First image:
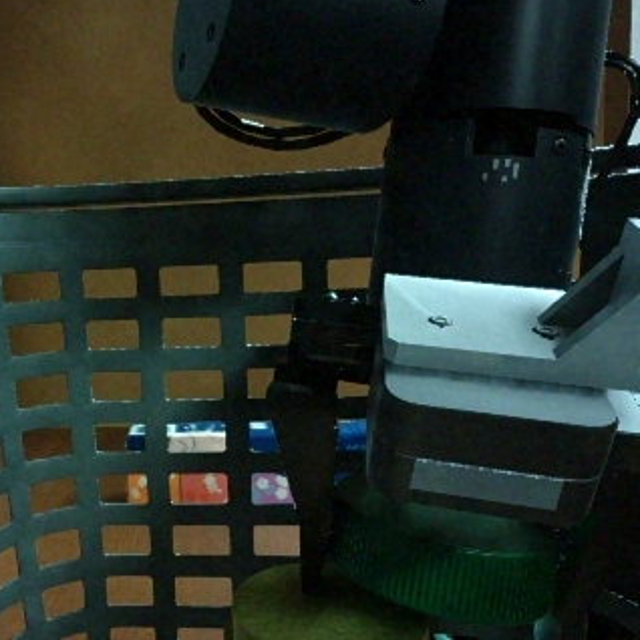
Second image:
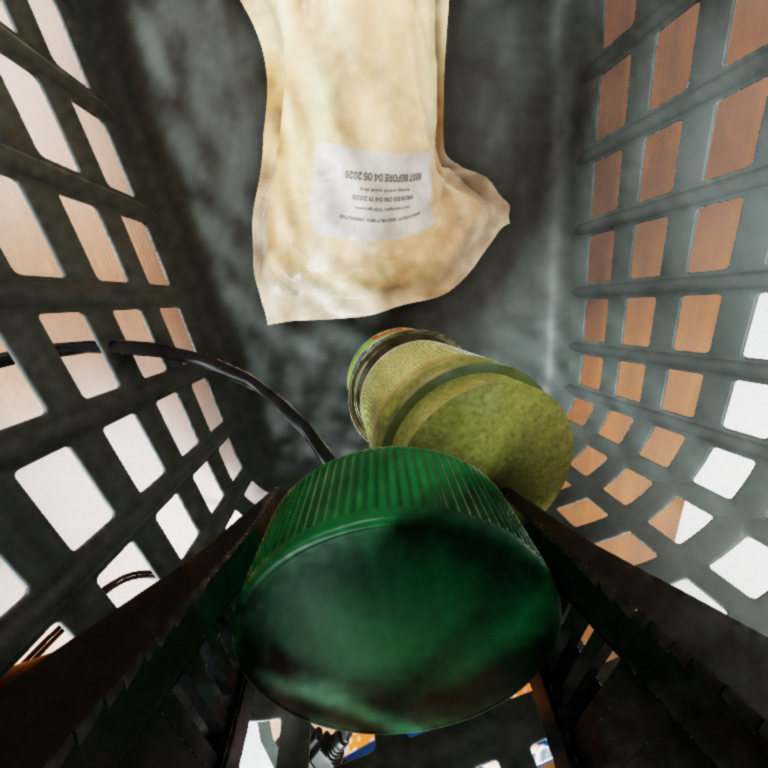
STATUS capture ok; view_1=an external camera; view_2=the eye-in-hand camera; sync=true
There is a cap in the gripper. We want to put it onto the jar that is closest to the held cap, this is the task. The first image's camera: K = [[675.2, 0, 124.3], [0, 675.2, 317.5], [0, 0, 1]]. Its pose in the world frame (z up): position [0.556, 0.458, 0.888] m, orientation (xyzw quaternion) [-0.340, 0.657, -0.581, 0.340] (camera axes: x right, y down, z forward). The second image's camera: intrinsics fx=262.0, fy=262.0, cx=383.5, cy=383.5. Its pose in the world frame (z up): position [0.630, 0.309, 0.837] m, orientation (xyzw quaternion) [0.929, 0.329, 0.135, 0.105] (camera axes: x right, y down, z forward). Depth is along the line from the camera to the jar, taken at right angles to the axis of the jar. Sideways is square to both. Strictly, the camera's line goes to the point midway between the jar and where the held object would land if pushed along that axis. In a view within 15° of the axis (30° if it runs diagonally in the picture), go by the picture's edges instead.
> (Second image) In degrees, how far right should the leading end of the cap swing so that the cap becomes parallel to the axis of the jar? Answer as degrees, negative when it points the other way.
-8
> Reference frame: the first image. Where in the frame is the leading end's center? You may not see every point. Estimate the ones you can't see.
(430, 567)
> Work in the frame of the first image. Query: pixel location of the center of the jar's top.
(326, 604)
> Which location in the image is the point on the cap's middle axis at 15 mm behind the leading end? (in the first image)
(437, 522)
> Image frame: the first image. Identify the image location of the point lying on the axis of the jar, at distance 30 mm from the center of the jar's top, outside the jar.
(324, 512)
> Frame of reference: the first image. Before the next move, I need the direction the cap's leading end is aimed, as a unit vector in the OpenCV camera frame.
[-0.09, 0.99, 0.12]
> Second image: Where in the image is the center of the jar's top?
(490, 475)
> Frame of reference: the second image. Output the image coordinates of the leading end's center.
(392, 552)
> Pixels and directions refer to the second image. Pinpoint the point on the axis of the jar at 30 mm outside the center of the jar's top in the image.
(575, 567)
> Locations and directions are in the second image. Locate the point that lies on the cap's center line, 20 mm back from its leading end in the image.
(399, 646)
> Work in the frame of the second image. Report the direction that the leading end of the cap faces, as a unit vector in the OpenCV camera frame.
[-0.04, -0.31, 0.95]
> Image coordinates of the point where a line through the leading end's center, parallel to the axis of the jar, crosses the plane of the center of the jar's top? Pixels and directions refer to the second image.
(386, 527)
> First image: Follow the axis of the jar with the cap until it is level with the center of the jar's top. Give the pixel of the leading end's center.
(430, 592)
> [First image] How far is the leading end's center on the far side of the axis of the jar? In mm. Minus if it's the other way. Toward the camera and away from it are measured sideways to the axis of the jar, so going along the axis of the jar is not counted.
16.1
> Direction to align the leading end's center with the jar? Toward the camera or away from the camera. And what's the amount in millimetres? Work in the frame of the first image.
Toward, 16.1 mm
